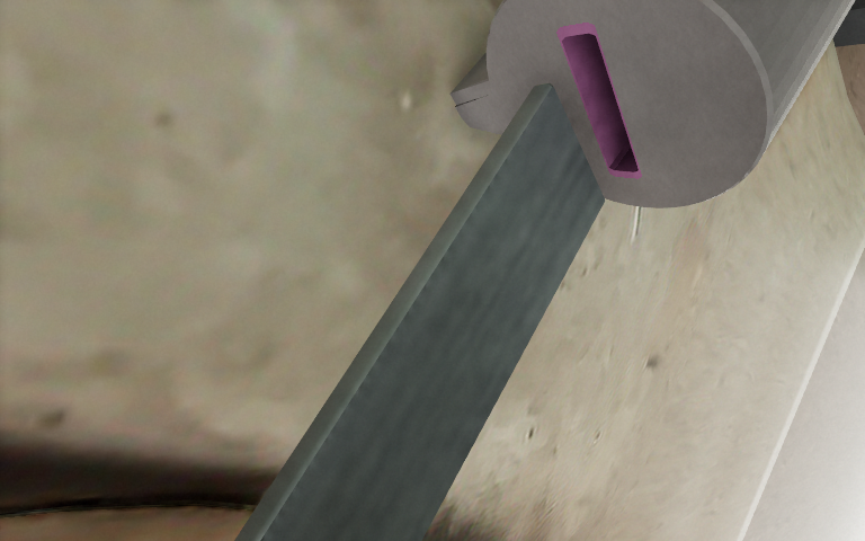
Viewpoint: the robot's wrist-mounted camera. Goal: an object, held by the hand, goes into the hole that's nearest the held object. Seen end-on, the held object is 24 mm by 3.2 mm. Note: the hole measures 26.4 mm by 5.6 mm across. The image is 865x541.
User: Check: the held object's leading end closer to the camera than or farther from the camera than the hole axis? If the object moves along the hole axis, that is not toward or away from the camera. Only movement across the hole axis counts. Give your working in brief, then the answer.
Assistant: Leading end at (573, 146), hole at (603, 110)
Gap along the axis ≈ 9.5 mm
Pushed straight in, it lands at (605, 104)
Its miss has a component of 7.0 px closer to the camera
Scale that way ≈ 4.66 px/mm
Offset = 7.0 / 4.66 = 1.5 mm
=> closer

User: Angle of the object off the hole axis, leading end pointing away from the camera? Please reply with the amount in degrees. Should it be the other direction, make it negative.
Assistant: 2

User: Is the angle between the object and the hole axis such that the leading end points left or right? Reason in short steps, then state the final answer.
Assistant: Leading end at (573, 146)
50 mm back along its center line: (394, 450)
If it were straight, that would be at (365, 428)
The difference has a component of 36.0 px right
At about 8.23 px/mm, that's 36.0 / 8.23 = 4.4 mm
Its rear end leans asin(4.4 / 50) = 5° that way, so its leading end points left
=> left
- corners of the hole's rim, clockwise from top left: (560, 37), (594, 32), (639, 172), (609, 169)
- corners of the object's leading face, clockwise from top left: (533, 82), (553, 79), (607, 200), (589, 199)
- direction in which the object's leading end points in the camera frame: [0.52, -0.81, 0.28]
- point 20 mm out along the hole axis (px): (535, 202)
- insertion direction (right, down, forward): [0.60, -0.77, 0.24]
